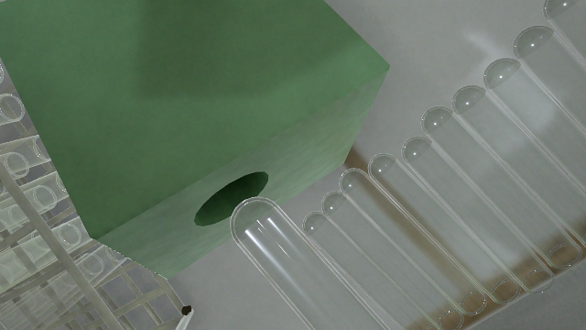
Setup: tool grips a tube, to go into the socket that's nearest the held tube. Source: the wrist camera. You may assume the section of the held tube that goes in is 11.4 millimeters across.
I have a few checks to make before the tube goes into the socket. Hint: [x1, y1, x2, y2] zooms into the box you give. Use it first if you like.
[120, 80, 370, 330]
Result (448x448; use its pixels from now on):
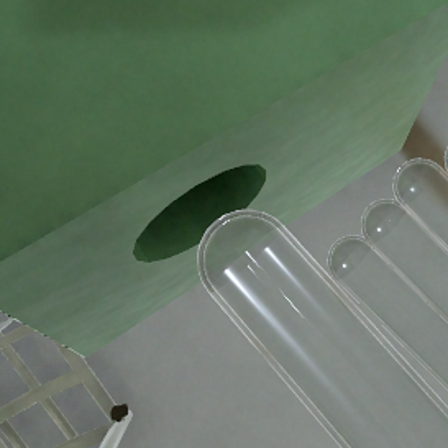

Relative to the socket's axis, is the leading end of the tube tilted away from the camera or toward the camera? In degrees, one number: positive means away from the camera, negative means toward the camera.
-7

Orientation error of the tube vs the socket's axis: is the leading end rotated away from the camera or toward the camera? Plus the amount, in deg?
Toward, 7°

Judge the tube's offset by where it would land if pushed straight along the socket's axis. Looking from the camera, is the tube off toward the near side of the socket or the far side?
Far side

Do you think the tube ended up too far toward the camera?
No

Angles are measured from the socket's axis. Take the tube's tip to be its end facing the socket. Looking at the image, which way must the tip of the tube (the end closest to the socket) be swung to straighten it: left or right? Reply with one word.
right

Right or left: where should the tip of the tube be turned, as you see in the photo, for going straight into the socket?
right

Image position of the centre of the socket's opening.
(203, 214)

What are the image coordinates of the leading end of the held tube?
(214, 222)

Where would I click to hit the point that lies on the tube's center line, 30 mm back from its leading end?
(395, 426)

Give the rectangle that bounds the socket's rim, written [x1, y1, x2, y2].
[133, 164, 266, 262]

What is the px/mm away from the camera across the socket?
2.9

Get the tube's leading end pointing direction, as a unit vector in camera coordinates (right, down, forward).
[-0.68, -0.72, 0.18]

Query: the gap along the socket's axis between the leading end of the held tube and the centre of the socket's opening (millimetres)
1 mm

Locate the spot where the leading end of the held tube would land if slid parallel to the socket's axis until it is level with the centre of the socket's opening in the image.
(211, 217)
